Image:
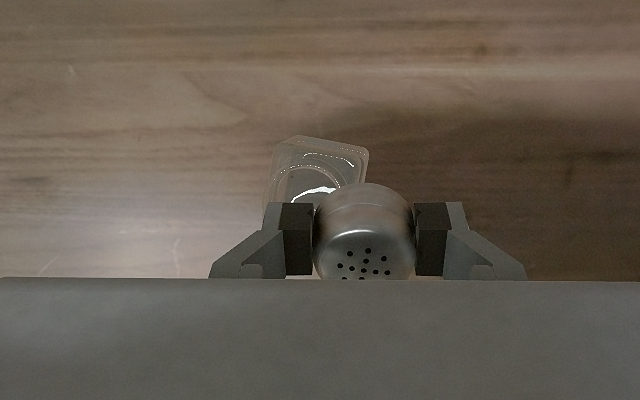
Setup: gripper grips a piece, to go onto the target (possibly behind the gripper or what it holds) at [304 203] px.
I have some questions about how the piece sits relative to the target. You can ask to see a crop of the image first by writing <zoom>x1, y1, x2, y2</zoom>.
<zoom>210, 70, 540, 400</zoom>
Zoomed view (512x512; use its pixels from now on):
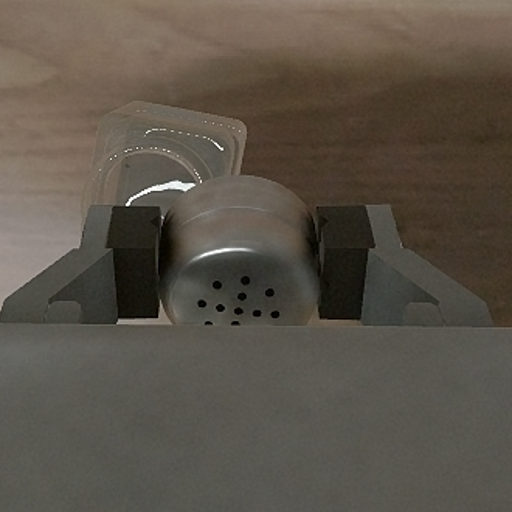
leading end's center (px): (238, 240)
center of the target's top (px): (146, 207)
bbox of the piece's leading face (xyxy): [160, 174, 316, 300]
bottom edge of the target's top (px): (146, 273)
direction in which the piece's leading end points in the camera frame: [0.06, -0.55, 0.83]
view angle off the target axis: 10 degrees
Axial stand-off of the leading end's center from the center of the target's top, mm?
Hard to tell from nearly end-on: probably 1 to 22 mm. A side view would help.
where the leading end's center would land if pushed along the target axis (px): (238, 231)
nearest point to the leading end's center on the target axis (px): (140, 215)
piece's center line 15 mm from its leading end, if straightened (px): (237, 253)
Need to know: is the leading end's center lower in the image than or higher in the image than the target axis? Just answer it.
lower
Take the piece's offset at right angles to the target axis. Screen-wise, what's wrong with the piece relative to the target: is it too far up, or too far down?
It's too far down on the screen.
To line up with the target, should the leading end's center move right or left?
left
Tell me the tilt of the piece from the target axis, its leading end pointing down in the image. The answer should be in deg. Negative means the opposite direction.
-27
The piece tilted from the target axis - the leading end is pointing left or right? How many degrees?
1 degree left
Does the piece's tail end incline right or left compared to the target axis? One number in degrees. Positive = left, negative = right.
-1
